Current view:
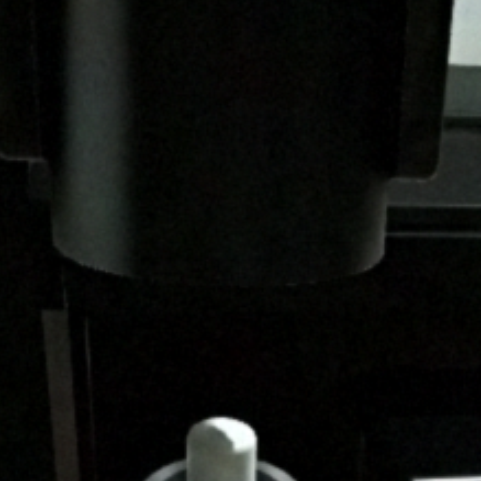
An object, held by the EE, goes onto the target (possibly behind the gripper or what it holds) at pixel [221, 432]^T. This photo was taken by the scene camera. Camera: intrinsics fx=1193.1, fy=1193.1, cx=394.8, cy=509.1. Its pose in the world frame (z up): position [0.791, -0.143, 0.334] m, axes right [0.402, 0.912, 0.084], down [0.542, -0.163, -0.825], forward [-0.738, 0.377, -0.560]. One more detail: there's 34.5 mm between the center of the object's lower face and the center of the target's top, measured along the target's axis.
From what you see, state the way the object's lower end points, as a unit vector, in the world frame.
[0.14, -0.04, -0.99]

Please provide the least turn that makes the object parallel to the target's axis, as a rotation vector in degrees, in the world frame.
[3, 8, 0]

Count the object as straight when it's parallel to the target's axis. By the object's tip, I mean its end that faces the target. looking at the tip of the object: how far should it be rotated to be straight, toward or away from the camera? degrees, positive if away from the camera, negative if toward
+9°

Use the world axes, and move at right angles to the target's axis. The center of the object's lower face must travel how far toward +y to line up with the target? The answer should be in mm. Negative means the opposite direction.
-0.1

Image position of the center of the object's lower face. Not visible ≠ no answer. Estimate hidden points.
[221, 243]

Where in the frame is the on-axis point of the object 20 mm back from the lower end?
[221, 111]

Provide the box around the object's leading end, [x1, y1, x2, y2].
[53, 208, 382, 287]

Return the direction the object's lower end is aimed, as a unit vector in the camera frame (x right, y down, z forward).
[-0.07, 0.90, 0.43]

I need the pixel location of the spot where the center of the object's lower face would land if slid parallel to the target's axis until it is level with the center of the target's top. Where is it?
[221, 431]

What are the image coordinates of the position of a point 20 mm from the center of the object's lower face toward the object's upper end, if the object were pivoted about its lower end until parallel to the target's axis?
[221, 115]
